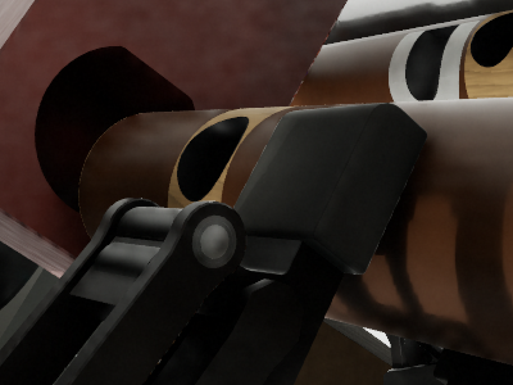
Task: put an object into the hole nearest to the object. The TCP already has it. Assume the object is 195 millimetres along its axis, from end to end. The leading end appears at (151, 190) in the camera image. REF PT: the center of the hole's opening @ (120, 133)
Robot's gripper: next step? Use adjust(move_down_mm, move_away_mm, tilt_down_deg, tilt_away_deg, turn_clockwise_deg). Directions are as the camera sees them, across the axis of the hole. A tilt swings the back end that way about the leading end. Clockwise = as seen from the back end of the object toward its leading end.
adjust(-11.1, -4.6, -2, -2, 0)
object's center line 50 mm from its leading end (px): (302, 205)
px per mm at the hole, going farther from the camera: 4.8
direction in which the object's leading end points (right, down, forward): [-0.55, 0.08, 0.83]
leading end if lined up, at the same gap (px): (129, 132)
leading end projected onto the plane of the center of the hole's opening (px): (141, 190)
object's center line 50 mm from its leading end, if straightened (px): (291, 197)
